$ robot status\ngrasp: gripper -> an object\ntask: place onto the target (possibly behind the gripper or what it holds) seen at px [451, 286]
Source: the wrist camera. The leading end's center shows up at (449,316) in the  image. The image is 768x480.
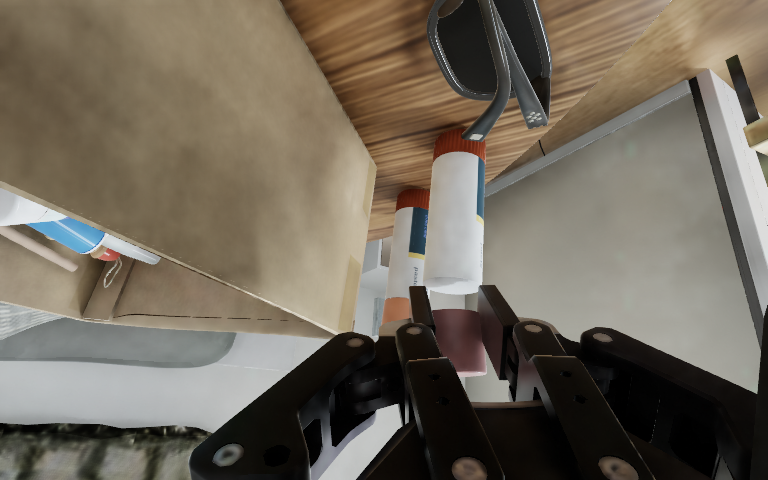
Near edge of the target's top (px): (452,277)
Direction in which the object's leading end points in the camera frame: [0.02, -0.92, 0.39]
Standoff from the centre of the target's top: 14.3 mm
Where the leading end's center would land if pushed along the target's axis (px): (451,284)

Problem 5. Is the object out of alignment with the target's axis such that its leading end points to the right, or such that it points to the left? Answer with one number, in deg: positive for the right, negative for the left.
-6
